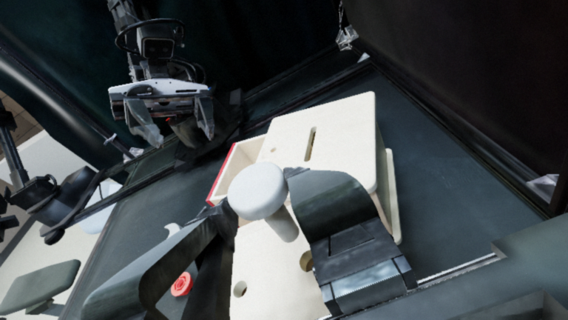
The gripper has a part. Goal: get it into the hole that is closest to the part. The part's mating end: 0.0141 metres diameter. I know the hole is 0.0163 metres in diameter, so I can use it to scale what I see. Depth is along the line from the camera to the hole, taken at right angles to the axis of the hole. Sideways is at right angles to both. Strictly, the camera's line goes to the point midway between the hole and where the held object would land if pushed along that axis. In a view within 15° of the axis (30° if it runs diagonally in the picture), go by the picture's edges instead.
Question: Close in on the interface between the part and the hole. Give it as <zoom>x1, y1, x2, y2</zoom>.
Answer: <zoom>240, 190, 360, 310</zoom>
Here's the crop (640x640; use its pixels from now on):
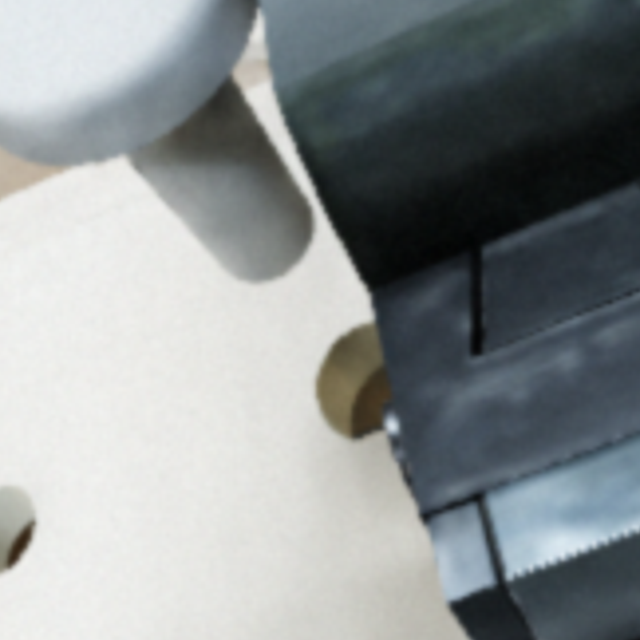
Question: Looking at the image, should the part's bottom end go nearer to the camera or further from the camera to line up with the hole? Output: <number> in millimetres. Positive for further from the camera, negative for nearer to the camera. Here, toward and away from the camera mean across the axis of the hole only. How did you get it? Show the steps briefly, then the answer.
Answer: Leading end at [265, 233], hole at [371, 379]
Gap along the axis ≈ 26.9 mm
Pushed straight in, it lands at [349, 327]
Its miss has a component of 52.6 px further from the camera
Scale that way ≈ 6.42 px/mm
Offset = 52.6 / 6.42 = 8.2 mm
=> -8.2
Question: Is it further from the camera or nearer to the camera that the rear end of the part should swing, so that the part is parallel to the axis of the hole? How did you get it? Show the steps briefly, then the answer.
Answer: Leading end at [265, 233]
30 mm back along its center line: [171, 106]
If it were straight, that would be at [150, 106]
The difference has a component of 13.9 px nearer to the camera
At about 6.14 px/mm, that's 13.9 / 6.14 = 2.3 mm
Its rear end leans asin(2.3 / 30) = 4° that way, so its leading end points further from the camera
=> further
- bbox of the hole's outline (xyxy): [316, 321, 428, 441]
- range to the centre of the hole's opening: 19.8 cm
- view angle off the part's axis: 35 deg
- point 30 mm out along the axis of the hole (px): [275, 275]
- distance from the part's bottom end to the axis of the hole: 8.6 mm
